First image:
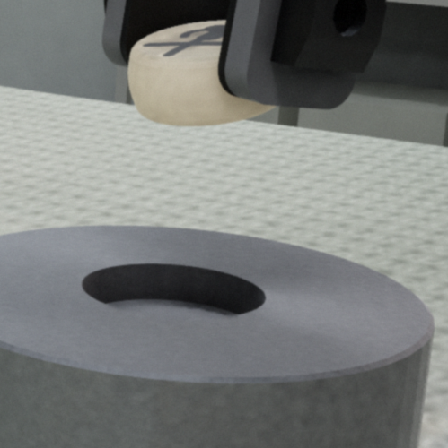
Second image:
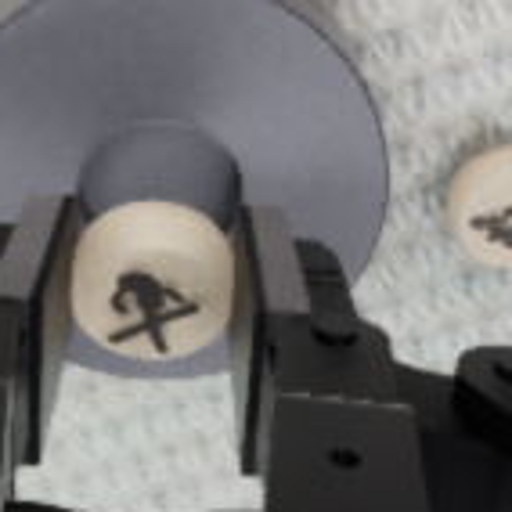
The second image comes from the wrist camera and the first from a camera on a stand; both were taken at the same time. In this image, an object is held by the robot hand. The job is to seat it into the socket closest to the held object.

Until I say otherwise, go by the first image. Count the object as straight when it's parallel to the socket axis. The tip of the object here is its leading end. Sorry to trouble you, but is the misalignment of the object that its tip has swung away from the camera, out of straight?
Yes
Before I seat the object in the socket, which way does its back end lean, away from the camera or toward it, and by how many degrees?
Toward the camera, by 8 degrees.
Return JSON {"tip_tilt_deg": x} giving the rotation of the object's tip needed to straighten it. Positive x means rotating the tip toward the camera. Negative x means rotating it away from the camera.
{"tip_tilt_deg": 8}
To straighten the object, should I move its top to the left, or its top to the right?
Top to the right
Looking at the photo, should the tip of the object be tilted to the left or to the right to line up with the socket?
To the left.
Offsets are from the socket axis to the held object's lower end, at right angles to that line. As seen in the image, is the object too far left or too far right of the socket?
Too far right
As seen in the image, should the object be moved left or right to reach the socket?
Left
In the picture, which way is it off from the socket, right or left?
right
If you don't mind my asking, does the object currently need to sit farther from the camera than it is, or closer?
closer
